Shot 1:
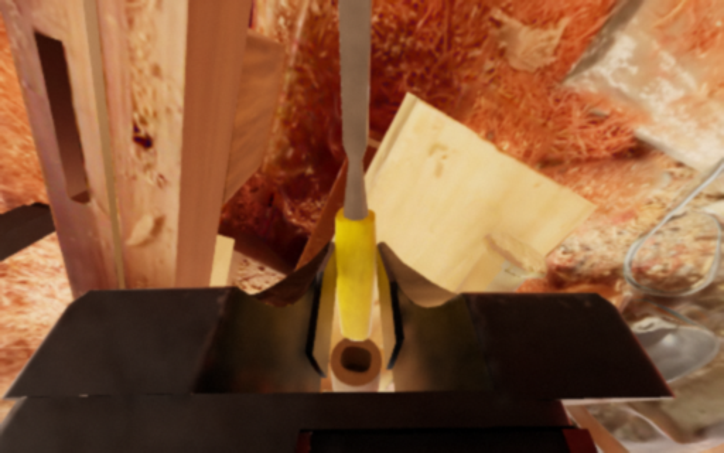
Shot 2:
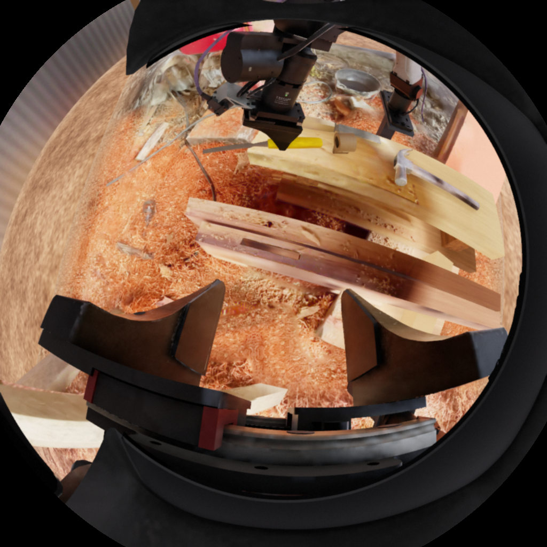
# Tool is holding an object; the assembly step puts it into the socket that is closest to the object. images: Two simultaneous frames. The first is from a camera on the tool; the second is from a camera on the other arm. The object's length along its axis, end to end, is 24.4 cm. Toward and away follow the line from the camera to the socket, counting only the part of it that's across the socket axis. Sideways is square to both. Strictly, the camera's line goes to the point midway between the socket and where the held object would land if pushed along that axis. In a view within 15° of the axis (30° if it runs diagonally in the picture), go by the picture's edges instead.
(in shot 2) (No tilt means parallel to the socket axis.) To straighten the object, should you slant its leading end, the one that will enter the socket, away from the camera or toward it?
toward
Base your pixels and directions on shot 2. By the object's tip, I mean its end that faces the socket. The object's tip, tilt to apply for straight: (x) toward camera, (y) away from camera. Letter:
x
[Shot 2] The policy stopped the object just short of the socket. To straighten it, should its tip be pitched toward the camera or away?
Its tip should be pitched toward the camera.
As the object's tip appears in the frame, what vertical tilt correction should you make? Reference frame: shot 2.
Tip tilted up
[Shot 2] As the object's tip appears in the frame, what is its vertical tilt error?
Tip tilted down
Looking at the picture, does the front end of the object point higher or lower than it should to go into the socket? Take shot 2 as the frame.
lower
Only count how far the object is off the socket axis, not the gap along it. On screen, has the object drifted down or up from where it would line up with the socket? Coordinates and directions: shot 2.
Down
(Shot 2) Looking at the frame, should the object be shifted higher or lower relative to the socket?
Higher
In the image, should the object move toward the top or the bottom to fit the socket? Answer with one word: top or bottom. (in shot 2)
top
